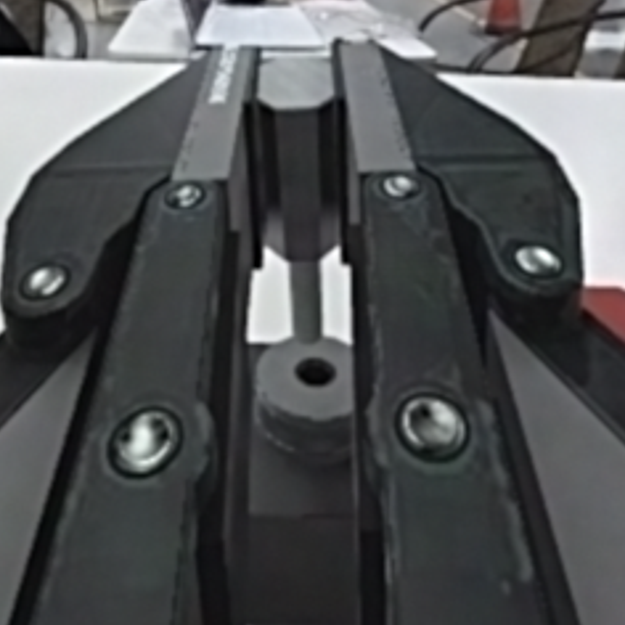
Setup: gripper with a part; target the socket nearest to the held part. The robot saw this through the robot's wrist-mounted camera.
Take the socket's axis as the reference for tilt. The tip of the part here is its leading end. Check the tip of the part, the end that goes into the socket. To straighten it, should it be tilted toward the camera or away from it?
Toward the camera
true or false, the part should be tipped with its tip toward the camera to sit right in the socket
true
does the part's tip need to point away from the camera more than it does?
no
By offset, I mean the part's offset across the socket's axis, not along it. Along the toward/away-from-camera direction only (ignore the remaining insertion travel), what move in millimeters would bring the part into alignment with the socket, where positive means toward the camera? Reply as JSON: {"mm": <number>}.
{"mm": -9}
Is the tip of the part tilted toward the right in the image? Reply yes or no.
yes
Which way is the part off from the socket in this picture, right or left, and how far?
Left, 2 mm
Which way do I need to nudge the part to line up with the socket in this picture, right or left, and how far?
Right, 2 mm
